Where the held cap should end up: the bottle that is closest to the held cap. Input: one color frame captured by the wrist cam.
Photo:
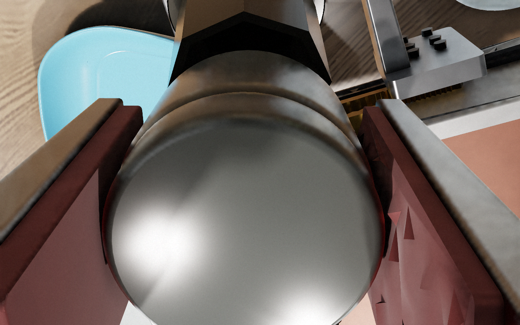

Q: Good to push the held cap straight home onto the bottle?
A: Not yet. Tilt the held cap's back end 2° to the right and 22° away from the viewer, pivoting on its leading end. Shift the held cap 6 mm toward the viewer. Then slide it straight on.
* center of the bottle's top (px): (249, 86)
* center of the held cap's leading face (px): (249, 152)
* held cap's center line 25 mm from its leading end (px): (243, 241)
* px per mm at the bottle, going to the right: 6.4
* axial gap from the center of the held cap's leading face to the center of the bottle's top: 9 mm
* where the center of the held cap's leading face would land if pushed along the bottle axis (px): (248, 114)
